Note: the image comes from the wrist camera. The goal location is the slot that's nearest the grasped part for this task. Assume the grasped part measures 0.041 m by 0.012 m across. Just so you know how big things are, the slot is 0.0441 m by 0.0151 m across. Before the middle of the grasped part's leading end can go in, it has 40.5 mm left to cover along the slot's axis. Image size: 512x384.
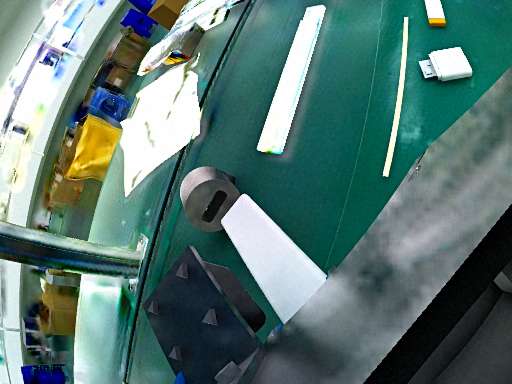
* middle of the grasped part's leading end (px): (235, 210)
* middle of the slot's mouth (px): (214, 206)
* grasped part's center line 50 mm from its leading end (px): (252, 233)
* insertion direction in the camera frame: [-0.39, -0.38, 0.84]
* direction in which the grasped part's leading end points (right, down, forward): [-0.38, -0.35, 0.86]
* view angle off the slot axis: 29°
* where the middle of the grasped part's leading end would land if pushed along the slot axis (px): (224, 195)
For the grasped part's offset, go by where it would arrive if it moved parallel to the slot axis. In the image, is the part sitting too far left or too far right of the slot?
Right
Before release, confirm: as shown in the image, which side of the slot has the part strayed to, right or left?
Right
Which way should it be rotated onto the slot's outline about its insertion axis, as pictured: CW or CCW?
CCW
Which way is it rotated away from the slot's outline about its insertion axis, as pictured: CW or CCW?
CW
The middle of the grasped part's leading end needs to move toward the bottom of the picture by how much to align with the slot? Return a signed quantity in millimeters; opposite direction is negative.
12.5
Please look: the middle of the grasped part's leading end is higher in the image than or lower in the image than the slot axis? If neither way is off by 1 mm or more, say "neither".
higher
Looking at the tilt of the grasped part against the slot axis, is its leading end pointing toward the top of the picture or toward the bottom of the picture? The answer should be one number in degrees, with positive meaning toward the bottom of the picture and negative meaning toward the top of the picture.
2
